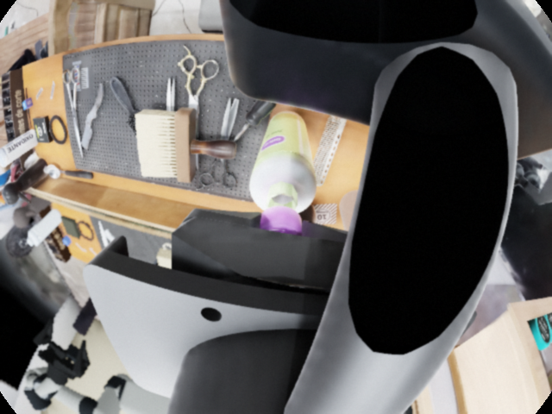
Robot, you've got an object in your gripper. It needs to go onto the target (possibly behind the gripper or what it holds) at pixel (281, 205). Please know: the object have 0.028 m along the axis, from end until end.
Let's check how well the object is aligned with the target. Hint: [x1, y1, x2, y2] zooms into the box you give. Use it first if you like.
[220, 150, 320, 250]
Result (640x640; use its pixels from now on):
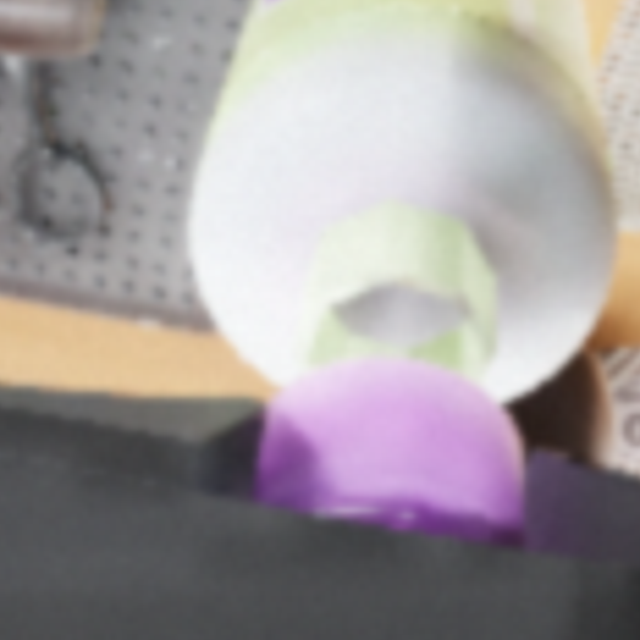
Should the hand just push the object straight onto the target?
Not yet. Swing the object's back end 7° towards the camera, pivoting on its leading end. Then push it straight on.
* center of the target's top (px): (394, 356)
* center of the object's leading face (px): (386, 451)
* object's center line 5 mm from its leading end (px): (384, 488)
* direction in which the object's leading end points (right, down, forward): [0.06, -0.68, 0.73]
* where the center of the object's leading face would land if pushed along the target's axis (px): (393, 359)
